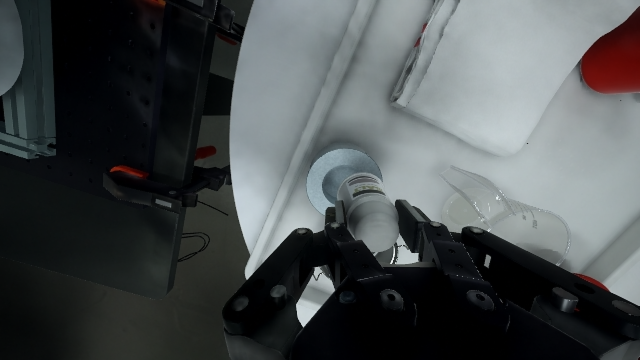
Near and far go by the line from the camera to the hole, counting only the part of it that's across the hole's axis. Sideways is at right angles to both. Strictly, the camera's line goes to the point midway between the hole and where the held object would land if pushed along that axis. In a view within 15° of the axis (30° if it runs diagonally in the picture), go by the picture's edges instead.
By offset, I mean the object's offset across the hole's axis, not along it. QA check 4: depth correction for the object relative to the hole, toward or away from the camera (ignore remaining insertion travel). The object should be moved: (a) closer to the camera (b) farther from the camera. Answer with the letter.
a
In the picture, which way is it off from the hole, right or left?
right
